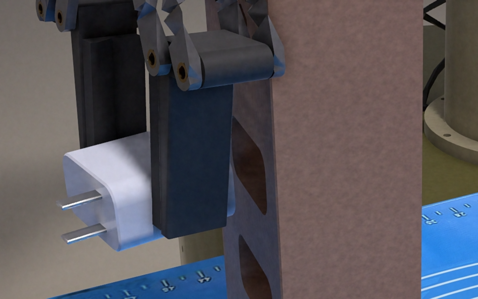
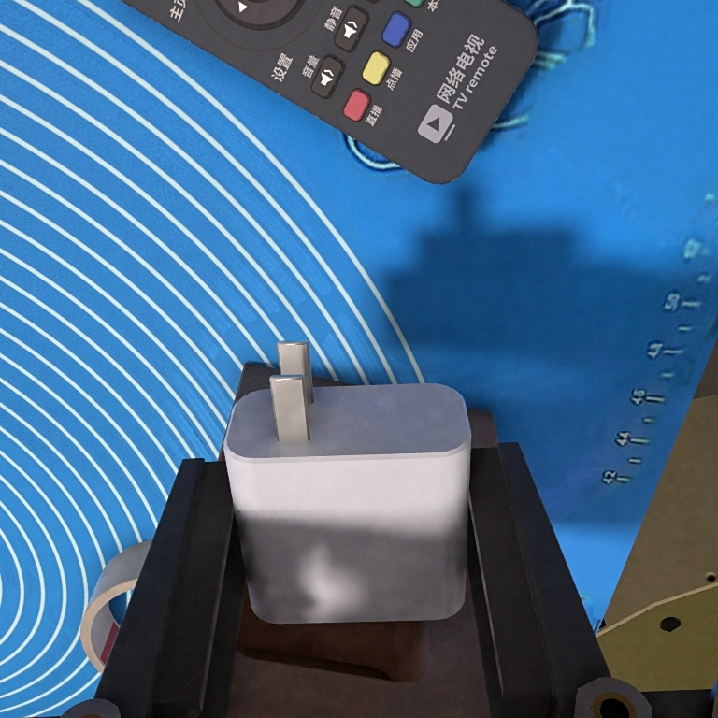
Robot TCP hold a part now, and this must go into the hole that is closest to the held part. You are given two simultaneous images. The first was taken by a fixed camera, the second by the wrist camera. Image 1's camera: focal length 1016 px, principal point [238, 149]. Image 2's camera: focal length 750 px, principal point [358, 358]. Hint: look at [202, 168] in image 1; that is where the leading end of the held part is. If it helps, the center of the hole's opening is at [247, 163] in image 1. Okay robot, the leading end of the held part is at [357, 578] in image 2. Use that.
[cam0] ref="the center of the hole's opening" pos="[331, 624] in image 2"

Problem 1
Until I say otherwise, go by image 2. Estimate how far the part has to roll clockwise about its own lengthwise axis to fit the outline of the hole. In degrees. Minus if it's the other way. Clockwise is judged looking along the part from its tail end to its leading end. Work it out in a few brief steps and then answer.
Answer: Across its leading end, its midline runs from [254, 580] to [462, 575]
Matched to the hole, that would run from [254, 580] to [462, 576]
So it's rolled about 1° counterclockwise
So: 1
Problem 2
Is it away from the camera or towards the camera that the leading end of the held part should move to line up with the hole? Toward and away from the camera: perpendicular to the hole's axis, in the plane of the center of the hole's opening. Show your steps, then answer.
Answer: Image 2: leading end at [357, 578], hole at [331, 624]
Image 1: leading end at [202, 168], hole at [247, 163]
Let g be the gap along the axis, d the offset away from image 2's camera, and s the offset to the right in image 2
s ≈ 2.4 mm
In image 2 it looks 11.3 mm out along the axis: 0.64 g + 0.77 d - 0.01 s = 11.3
In image 1 it looks 17.0 mm out along the axis: 0.98 g + 0.13 d + 0.18 s = 17.0
Solving: g = 16.8 mm, d = 0.7 mm
So: Towards
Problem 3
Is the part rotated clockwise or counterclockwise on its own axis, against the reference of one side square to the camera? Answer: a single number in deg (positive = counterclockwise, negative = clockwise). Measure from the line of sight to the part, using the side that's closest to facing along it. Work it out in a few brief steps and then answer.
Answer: Across its leading end, its midline runs from [254, 580] to [462, 575]
Square to the camera, that would run from [253, 585] to [461, 570]
So it's rolled about 3° clockwise
So: -3
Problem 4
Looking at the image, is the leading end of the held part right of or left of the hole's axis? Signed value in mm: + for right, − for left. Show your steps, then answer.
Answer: Leading end at [357, 578], hole at [331, 624]
Gap along the axis ≈ 16.8 mm
Pushed straight in, it lands at [342, 625]
Its miss has a component of 10.2 px right
Scale that way ≈ 4.15 px/mm
Offset = 10.2 / 4.15 = 2.5 mm
So: 2.5
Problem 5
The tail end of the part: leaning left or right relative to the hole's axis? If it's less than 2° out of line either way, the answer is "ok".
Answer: Left
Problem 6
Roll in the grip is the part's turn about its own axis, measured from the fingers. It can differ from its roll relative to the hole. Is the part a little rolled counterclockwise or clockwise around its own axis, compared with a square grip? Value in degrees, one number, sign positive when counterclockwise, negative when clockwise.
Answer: -1
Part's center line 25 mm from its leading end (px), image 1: [141, 186]
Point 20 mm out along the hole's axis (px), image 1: [195, 171]
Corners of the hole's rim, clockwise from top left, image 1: [229, 110], [264, 154], [268, 221], [233, 170]
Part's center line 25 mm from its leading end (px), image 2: [352, 495]
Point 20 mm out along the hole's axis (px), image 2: [350, 567]
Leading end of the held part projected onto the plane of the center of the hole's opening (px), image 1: [246, 161]
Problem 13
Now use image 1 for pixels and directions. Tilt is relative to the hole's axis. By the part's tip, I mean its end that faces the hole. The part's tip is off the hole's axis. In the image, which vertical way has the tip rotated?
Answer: Up
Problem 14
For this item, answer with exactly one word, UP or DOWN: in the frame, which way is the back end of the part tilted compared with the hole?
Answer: DOWN
